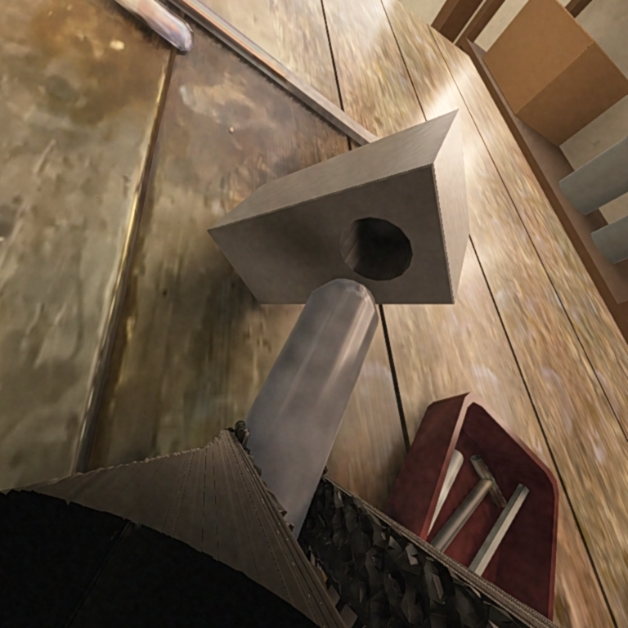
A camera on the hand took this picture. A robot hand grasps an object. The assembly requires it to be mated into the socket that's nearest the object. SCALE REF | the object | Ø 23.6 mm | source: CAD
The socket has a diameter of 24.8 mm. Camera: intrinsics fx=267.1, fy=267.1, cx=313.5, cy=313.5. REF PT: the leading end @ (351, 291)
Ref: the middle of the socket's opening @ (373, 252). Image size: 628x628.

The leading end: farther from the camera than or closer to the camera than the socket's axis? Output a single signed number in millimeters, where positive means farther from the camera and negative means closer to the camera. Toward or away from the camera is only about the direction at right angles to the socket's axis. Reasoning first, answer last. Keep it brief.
Leading end at (351, 291), socket at (373, 252)
Gap along the axis ≈ 12.7 mm
Pushed straight in, it lands at (364, 268)
Its miss has a component of 19.2 px farther from the camera
Scale that way ≈ 2.24 px/mm
Offset = 19.2 / 2.24 = 8.6 mm
=> 8.6
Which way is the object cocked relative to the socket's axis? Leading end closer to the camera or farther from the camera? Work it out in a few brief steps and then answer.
If it were straight, the object would be seen about 48° from end-on
It's seen about 58° from end-on
Its back end leans 58 - 48 = 10° farther from the camera, so its leading end points closer to the camera
=> Closer
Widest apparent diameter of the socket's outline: 75 px
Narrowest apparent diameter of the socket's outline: 61 px
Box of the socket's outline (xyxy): [339, 217, 411, 280]
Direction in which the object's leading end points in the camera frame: [0.41, -0.82, 0.41]
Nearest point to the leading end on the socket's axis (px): (361, 275)
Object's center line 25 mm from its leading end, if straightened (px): (320, 349)
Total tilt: 11 degrees
